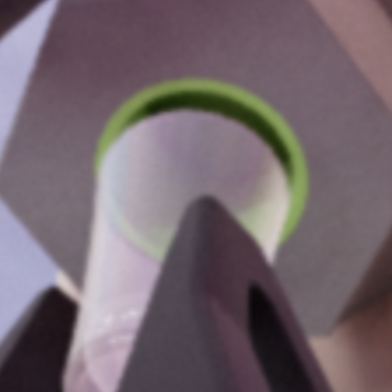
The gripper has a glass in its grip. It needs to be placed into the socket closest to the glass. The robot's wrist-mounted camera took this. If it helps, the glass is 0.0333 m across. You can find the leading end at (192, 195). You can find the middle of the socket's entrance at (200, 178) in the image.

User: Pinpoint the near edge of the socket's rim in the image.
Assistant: (229, 97)
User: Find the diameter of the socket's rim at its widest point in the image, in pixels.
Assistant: 189 px
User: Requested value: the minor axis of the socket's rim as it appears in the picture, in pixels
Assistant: 166 px
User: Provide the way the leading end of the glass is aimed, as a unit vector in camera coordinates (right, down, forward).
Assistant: [0.11, -0.43, 0.90]
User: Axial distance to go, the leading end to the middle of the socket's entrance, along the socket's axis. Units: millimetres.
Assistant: 7.5 mm
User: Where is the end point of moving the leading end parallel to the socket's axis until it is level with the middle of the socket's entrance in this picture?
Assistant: (199, 176)
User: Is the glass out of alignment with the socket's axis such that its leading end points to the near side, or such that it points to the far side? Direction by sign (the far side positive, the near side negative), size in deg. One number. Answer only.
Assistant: -2.9
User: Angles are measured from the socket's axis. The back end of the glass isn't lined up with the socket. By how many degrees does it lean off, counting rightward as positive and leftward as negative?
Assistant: +4.5°
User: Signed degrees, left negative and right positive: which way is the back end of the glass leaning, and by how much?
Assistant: +4.5°
